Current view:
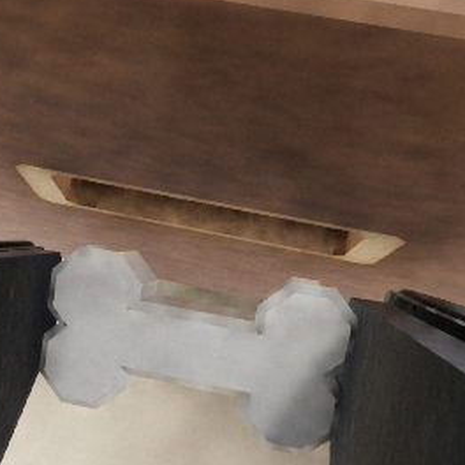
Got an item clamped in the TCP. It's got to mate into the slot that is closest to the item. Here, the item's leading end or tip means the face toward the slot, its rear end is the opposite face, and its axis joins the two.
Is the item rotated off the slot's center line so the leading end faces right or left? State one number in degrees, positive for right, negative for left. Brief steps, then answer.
Leading end at (208, 264)
10 mm back along its center line: (193, 354)
If it were straight, that would be at (188, 355)
The difference has a component of 4.5 px right
At about 9.32 px/mm, that's 4.5 / 9.32 = 0.5 mm
Its rear end leans asin(0.5 / 10) = 3° that way, so its leading end points left
Answer: -3

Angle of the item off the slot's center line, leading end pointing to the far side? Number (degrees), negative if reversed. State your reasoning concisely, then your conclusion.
If it were straight, the item would be seen about 79° from end-on
It's seen about 94° from end-on
Its rear end leans 94 - 79 = 15° to the far side, so its leading end points to the near side
Answer: -15

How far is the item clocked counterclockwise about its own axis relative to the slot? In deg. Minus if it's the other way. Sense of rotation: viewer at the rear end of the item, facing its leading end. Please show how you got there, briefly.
Across its leading end, its midline runs from (80, 243) to (348, 288)
Matched to the slot, that would run from (76, 243) to (346, 286)
So it's rolled about 6° counterclockwise
Answer: 6

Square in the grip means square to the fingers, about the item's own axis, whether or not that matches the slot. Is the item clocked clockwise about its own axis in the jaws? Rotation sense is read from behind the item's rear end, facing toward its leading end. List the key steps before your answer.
Across its leading end, its midline runs from (80, 243) to (348, 288)
Square in the fingers, that would run from (79, 243) to (347, 287)
So it's rolled about 2° counterclockwise
Answer: no

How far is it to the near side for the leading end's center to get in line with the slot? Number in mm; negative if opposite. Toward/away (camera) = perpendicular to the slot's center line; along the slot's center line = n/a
-0.8

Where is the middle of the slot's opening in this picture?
(203, 217)

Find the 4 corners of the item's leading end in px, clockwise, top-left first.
(65, 243), (94, 243), (344, 284), (353, 292)

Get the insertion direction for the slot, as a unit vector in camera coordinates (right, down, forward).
[0.22, -0.97, 0.09]

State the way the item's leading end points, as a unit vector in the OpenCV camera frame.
[0.15, -0.98, -0.15]

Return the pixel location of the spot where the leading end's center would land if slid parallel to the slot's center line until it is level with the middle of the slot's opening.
(218, 218)
